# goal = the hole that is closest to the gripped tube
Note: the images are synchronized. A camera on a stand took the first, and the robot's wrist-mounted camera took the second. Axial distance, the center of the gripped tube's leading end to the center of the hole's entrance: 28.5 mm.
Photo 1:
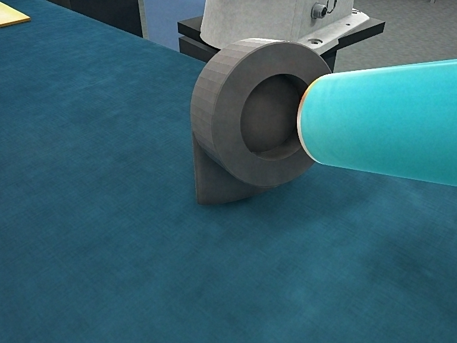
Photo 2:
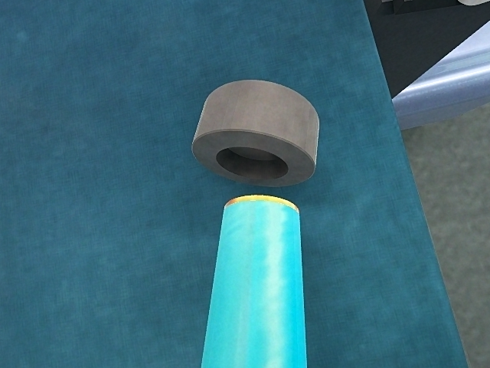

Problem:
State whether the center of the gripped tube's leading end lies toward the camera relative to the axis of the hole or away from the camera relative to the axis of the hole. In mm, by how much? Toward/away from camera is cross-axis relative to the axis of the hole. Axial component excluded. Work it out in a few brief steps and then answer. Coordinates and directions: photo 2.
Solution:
Photo 2: leading end at [261, 211], hole at [251, 165]
Photo 1: leading end at [331, 120], hole at [279, 118]
Let g be the gap along the axis, d the offset away from photo 2's camera, and s the offset to the right in photo 2
s ≈ 10.4 mm
In photo 2 it looks 24.2 mm out along the axis: 0.92 g + 0.4 d - 0.02 s = 24.2
In photo 1 it looks -8.6 mm across the axis (down is positive): 0.88 d - 0.48 s = -8.6
Solving: g = 28.3 mm, d = -4.1 mm
So: toward, 4.1 mm
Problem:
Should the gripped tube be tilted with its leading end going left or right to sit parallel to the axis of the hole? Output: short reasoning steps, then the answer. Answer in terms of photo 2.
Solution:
Leading end at [261, 211]
50 mm back along its center line: [255, 315]
If it were straight, that would be at [244, 310]
The difference has a component of 10.7 px right
At about 2.15 px/mm, that's 10.7 / 2.15 = 5.0 mm
Its rear end leans asin(5.0 / 50) = 6° that way, so its leading end points left
So: right
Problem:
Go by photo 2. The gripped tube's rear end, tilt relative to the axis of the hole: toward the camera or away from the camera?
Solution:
toward
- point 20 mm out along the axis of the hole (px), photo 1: [302, 128]
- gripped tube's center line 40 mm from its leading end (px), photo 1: [407, 121]
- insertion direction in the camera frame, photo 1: [-0.42, -0.33, 0.84]
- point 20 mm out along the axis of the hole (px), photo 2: [245, 195]
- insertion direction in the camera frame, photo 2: [0.19, -0.93, 0.32]
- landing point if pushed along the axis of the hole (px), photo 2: [268, 165]
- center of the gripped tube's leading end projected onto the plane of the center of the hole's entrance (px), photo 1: [296, 107]
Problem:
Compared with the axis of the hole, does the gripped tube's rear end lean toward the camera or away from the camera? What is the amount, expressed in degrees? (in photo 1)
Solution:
0 degrees
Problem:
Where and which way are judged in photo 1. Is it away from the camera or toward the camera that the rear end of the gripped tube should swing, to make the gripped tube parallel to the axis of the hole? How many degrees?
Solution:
0 degrees
